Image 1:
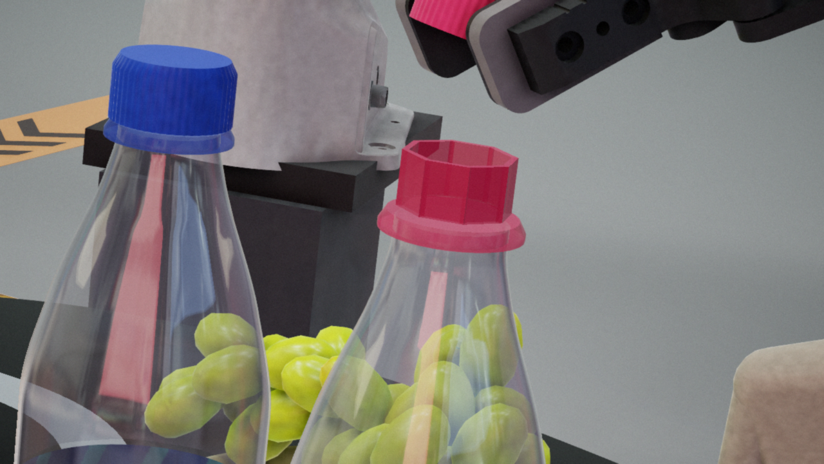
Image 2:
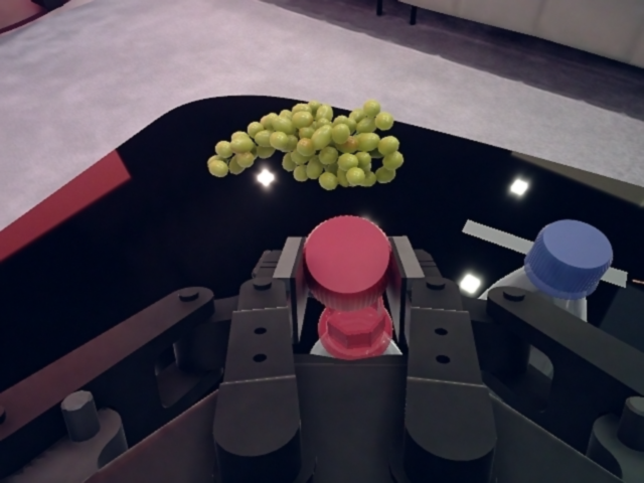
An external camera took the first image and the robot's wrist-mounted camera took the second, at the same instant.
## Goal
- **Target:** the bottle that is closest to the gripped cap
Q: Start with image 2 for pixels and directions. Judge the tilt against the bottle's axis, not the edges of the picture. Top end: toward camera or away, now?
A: toward
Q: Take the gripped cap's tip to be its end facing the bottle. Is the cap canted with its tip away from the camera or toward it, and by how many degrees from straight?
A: Tip away from the camera, 15°
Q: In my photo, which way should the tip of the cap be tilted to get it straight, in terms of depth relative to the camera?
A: Toward the camera
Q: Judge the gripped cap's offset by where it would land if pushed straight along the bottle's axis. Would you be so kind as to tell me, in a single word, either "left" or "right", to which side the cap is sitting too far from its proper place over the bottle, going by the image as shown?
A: left
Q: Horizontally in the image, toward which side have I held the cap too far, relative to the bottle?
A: The left.
